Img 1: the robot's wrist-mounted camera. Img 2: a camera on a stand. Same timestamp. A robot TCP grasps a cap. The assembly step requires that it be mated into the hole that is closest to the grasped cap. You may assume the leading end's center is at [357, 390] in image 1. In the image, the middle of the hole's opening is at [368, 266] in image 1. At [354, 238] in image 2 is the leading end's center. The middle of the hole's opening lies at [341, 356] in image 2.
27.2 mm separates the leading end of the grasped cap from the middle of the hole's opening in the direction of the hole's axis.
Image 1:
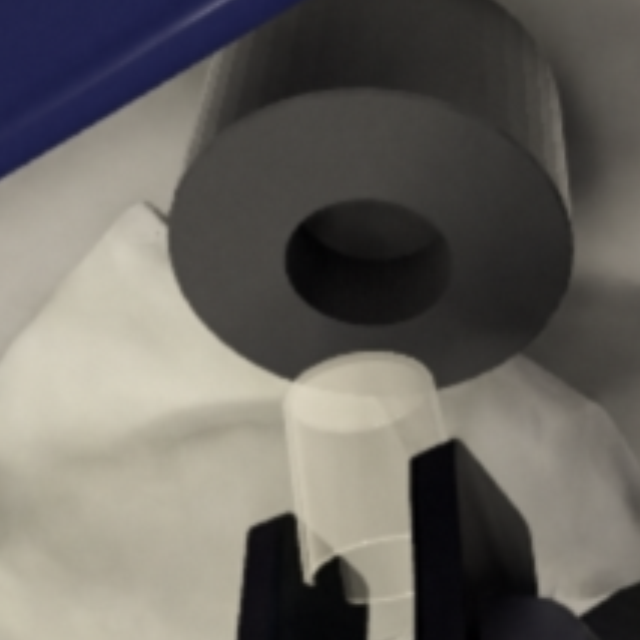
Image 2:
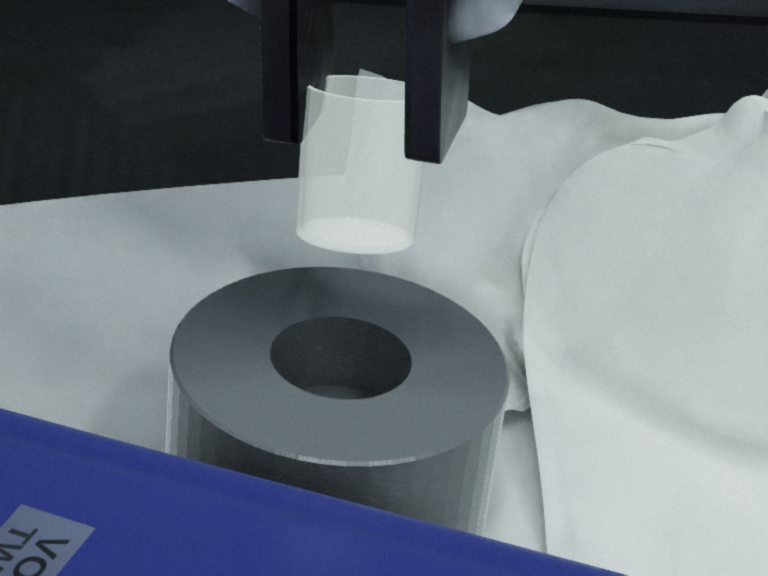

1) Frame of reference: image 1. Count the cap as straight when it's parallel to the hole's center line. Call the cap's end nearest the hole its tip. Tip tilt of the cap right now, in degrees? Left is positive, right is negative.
+13°
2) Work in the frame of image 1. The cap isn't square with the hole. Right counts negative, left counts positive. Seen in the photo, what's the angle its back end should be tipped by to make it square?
13°
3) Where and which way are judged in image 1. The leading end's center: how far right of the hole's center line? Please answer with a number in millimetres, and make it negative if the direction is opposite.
0.0
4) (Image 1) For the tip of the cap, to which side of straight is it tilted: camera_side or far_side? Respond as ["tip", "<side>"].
["tip", "camera_side"]
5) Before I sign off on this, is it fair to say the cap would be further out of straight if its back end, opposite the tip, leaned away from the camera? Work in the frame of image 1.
Yes
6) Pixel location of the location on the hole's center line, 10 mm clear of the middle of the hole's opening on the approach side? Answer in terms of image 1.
[364, 308]
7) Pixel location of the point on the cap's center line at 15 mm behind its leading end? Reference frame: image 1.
[373, 480]
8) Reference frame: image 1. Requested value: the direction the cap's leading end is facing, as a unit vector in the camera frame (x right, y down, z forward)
[-0.15, -0.85, 0.50]
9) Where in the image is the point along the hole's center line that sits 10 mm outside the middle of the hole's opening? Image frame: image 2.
[345, 314]
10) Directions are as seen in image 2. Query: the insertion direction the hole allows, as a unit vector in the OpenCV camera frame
[-0.10, 0.84, 0.54]
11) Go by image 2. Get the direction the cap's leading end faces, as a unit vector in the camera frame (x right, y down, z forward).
[-0.09, 0.95, 0.29]
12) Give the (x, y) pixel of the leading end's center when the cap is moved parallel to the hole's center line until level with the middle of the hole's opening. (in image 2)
[342, 356]
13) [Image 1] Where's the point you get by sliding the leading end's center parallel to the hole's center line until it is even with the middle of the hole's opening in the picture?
[368, 267]
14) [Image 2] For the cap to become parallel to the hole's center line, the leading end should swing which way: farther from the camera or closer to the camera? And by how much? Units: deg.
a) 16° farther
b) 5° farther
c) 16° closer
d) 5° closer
a
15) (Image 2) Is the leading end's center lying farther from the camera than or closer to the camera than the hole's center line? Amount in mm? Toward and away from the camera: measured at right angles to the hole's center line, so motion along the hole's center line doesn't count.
0.1 mm farther
